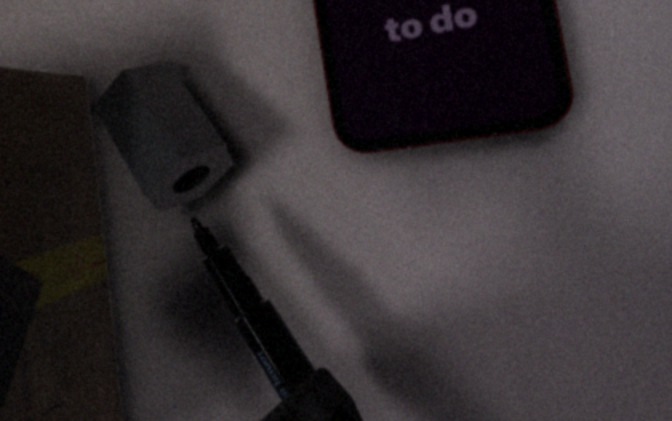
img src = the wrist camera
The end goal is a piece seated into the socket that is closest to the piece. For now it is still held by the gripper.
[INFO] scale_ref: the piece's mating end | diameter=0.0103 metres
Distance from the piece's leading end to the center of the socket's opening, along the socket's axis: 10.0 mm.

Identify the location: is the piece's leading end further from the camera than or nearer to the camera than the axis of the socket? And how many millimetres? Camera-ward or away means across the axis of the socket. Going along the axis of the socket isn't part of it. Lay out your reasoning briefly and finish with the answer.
Leading end at (191, 217), socket at (191, 179)
Gap along the axis ≈ 10.0 mm
Pushed straight in, it lands at (178, 194)
Its miss has a component of 5.6 px further from the camera
Scale that way ≈ 1.18 px/mm
Offset = 5.6 / 1.18 = 4.7 mm
Answer: 4.7 mm further

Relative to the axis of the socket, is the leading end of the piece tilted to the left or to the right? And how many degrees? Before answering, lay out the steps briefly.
Leading end at (191, 217)
50 mm back along its center line: (275, 348)
If it were straight, that would be at (272, 349)
The difference has a component of 2.5 px to the right
At about 3.28 px/mm, that's 2.5 / 3.28 = 0.8 mm
Its tail end leans asin(0.8 / 50) = 1° that way, so its leading end points to the left
Answer: 1° left

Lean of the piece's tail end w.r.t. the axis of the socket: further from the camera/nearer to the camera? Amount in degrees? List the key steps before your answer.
If it were straight, the piece would be seen about 68° from end-on
It's seen about 76° from end-on
Its tail end leans 76 - 68 = 8° further from the camera, so its leading end points nearer to the camera
Answer: 8° further
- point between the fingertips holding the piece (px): (318, 401)
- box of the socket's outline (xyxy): [172, 165, 209, 193]
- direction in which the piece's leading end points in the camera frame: [-0.55, -0.76, 0.34]
